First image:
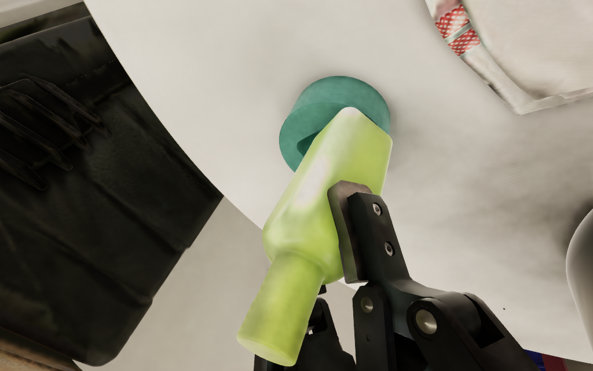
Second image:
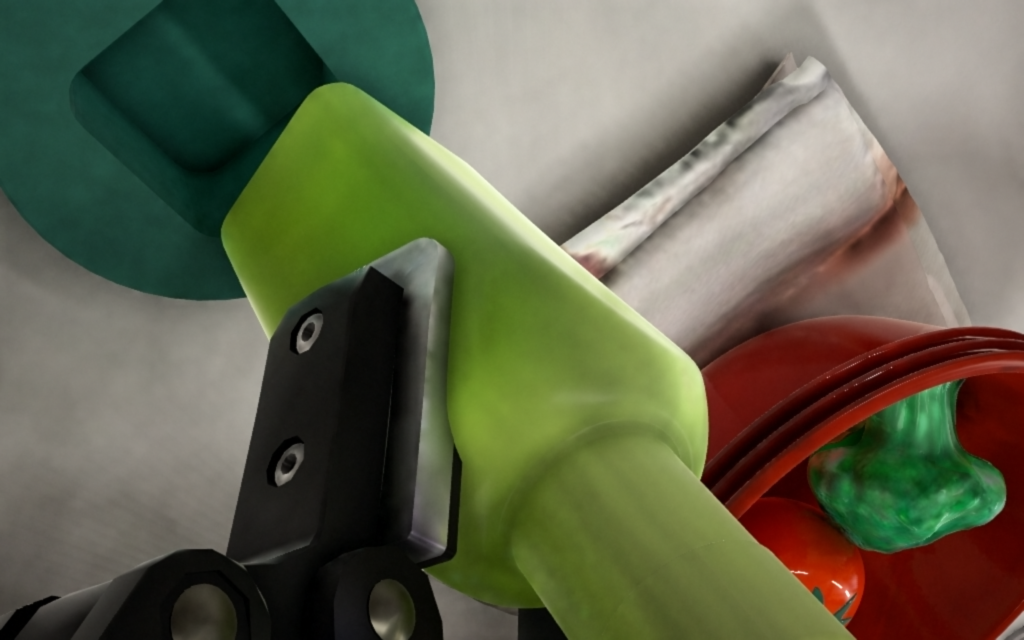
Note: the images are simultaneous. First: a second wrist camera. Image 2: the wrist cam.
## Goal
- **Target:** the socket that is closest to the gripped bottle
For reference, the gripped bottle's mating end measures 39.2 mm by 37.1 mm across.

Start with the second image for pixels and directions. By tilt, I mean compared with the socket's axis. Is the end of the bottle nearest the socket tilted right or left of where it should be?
left
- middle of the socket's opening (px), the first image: (330, 152)
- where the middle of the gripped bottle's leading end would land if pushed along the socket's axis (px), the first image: (354, 130)
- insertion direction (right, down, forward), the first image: [0.29, -0.70, 0.65]
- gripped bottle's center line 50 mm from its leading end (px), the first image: (329, 199)
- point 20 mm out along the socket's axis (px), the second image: (243, 157)
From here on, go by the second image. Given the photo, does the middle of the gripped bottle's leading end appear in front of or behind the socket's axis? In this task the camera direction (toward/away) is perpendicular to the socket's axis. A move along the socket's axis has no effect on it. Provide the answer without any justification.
behind
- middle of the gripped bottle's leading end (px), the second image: (355, 210)
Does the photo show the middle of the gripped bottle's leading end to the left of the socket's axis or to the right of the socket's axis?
right
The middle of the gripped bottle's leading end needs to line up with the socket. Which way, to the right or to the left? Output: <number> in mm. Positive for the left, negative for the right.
12.7
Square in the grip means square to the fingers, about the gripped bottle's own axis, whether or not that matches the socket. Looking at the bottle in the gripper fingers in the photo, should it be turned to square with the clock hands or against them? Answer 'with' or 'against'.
with
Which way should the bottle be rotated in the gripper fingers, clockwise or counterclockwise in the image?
Clockwise
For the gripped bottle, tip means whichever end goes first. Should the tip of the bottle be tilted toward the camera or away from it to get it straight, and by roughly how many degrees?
Toward the camera, 2°
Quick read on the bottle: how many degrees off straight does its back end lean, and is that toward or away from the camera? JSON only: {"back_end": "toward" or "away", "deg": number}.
{"back_end": "toward", "deg": 2}
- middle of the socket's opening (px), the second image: (224, 111)
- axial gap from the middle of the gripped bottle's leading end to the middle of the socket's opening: 12.1 mm
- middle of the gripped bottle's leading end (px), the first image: (351, 142)
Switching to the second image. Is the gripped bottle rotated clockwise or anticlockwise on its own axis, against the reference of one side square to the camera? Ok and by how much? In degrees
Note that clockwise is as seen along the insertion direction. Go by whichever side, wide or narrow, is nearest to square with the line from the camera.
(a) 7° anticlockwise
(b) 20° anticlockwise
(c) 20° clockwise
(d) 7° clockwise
b
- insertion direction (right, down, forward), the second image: [-0.37, -0.52, 0.76]
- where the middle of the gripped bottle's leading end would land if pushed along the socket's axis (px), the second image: (339, 182)
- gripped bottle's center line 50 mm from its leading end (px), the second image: (459, 346)
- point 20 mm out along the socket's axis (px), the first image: (323, 171)
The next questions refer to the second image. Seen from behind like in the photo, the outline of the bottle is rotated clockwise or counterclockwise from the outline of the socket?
counterclockwise
